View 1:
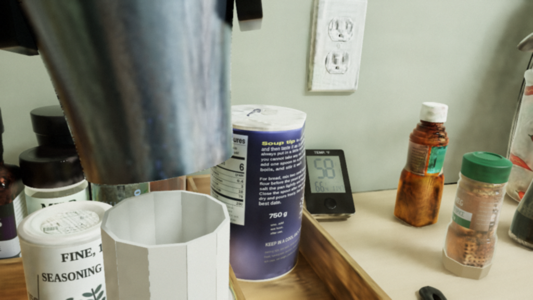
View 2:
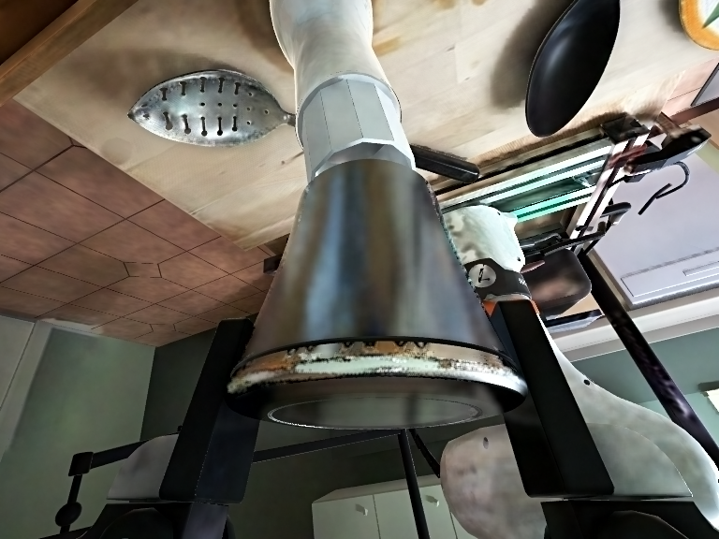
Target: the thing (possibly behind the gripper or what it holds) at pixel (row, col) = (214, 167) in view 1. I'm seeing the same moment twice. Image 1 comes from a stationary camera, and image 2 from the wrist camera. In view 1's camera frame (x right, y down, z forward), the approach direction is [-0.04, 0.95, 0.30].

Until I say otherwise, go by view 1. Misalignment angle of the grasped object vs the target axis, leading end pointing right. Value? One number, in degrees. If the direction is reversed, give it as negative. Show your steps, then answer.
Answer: Leading end at (162, 162)
30 mm back along its center line: (145, 69)
If it were straight, that would be at (158, 69)
The difference has a component of 13.5 px left
At about 3.36 px/mm, that's 13.5 / 3.36 = 4.0 mm
Its rear end leans asin(4.0 / 30) = 8° that way, so its leading end points right
Answer: 8
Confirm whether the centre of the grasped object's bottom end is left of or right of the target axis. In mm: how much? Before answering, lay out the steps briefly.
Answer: Leading end at (162, 162), target at (167, 214)
Gap along the axis ≈ 17.6 mm
Pushed straight on, it lands at (163, 211)
Its miss has a component of 3.4 px left
Scale that way ≈ 3.06 px/mm
Offset = 3.4 / 3.06 = 1.1 mm
Answer: 1.1 mm left
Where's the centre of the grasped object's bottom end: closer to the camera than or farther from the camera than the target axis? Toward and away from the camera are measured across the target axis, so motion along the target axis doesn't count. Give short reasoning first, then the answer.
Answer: View 1: leading end at (162, 162), target at (167, 214)
View 2: leading end at (367, 218), target at (363, 186)
Let g be the gap along the axis, d the offset away from view 1's camera, and s the offset to the right in view 1
s ≈ -1.1 mm
In view 1 it looks 17.1 mm out along the axis: 0.9 g + 0.45 d = 17.1
In view 2 it looks 10.6 mm out along the axis: 0.72 g - 0.69 d - 0.08 s = 10.6
Solving: g = 17.5 mm, d = 3.0 mm
Answer: farther
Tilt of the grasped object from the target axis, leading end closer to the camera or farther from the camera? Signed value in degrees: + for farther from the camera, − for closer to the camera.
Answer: -7
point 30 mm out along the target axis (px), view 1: (164, 128)
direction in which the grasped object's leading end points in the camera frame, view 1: [0.12, 0.97, 0.21]
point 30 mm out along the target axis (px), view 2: (380, 251)
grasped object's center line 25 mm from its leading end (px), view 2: (369, 279)
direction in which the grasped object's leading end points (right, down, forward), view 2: [-0.01, -0.83, 0.56]
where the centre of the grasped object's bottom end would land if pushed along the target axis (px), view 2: (358, 182)
